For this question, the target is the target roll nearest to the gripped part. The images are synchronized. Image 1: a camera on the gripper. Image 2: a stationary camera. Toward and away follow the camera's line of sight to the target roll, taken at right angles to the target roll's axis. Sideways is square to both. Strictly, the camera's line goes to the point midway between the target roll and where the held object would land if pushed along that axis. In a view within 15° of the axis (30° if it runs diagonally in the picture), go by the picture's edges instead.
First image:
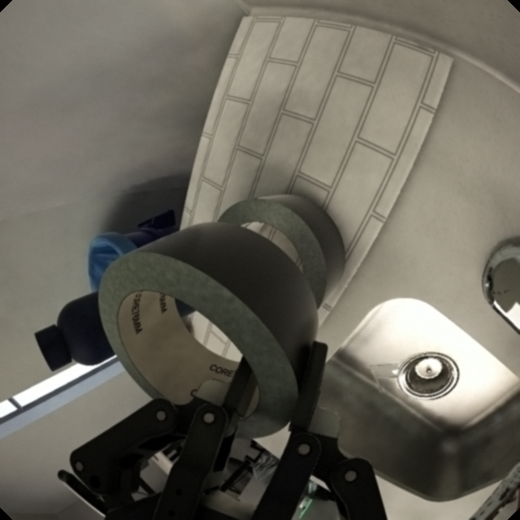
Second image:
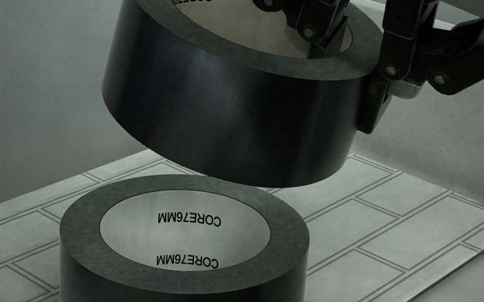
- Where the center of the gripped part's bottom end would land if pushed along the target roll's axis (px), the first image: (278, 279)
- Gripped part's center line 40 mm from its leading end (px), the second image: (254, 30)
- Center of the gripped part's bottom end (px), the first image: (226, 313)
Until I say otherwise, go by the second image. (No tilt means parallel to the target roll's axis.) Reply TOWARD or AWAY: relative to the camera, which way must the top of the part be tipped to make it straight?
AWAY
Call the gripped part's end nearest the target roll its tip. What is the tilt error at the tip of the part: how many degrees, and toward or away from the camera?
7° away from the camera
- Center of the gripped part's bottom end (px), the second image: (227, 113)
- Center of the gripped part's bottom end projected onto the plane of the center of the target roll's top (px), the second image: (219, 239)
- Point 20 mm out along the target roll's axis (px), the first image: (244, 277)
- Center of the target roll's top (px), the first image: (259, 269)
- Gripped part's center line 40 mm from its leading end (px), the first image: (189, 355)
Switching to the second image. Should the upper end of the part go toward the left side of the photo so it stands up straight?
Yes
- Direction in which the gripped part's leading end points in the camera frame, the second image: [-0.28, 0.83, 0.49]
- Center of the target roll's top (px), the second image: (185, 227)
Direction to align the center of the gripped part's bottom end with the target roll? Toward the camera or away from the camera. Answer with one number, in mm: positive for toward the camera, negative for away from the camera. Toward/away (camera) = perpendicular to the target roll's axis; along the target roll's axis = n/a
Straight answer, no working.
-10
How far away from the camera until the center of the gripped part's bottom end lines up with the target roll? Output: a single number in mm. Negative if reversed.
10
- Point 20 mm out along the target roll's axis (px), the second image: (187, 188)
